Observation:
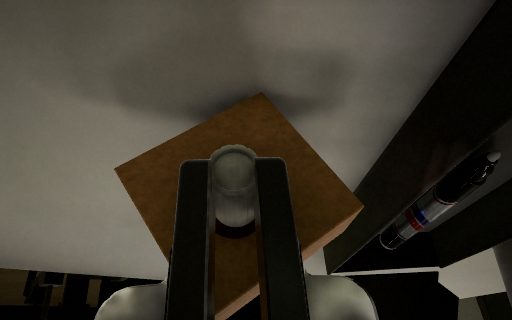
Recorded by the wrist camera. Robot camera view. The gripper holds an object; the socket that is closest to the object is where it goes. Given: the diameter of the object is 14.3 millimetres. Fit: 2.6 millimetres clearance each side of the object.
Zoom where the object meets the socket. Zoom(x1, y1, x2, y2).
zoom(160, 120, 300, 260)
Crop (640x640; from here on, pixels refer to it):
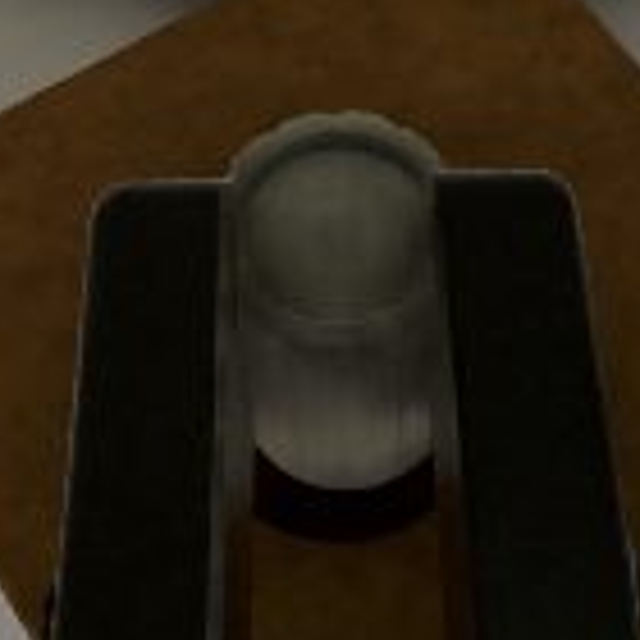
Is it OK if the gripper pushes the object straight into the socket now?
No. Tilt the object's rear end 6° farther from the camera, pivoting on its leading end. Then push it straight in.
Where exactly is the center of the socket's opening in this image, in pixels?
[340, 402]
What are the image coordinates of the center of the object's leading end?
[347, 384]
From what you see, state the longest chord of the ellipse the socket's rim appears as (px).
287
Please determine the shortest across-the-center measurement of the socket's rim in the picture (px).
267
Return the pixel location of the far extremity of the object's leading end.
[346, 283]
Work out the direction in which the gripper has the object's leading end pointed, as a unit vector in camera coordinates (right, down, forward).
[-0.04, 0.40, 0.91]
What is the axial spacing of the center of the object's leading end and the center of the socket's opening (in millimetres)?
2.6
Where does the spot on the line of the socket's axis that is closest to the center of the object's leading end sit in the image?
[339, 387]
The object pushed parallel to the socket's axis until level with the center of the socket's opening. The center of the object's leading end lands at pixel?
[347, 399]
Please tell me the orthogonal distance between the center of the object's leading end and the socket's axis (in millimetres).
0.5
